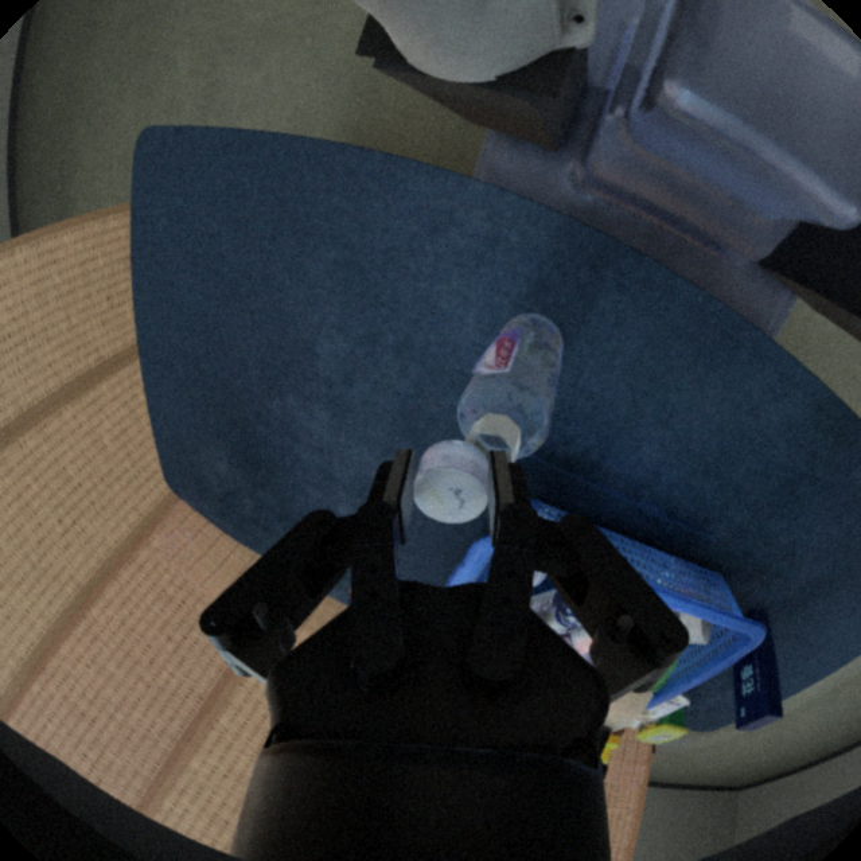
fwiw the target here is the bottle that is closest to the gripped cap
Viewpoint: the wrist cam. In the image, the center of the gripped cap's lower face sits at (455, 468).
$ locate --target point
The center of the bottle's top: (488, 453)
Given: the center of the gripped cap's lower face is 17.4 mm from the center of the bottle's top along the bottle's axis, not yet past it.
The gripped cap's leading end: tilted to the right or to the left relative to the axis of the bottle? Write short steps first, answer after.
Leading end at (455, 468)
20 mm back along its center line: (450, 495)
If it were straight, that would be at (441, 495)
The difference has a component of 8.3 px to the right
At about 2.3 px/mm, that's 8.3 / 2.3 = 3.6 mm
Its back end leans asin(3.6 / 20) = 10° that way, so its leading end points to the left
=> left
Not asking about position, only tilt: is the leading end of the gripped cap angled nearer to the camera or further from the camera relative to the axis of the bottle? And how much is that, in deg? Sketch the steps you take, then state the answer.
If it were straight, the gripped cap would be seen about 42° from end-on
It's seen about 38° from end-on
Its back end leans 42 - 38 = 4° nearer to the camera, so its leading end points further from the camera
=> further, 4°
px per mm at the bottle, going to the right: 2.0
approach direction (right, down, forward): [0.34, -0.52, 0.78]
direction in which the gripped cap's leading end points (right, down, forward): [0.15, -0.52, 0.84]
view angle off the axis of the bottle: 38°
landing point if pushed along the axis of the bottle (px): (465, 447)
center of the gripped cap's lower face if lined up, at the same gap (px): (480, 475)
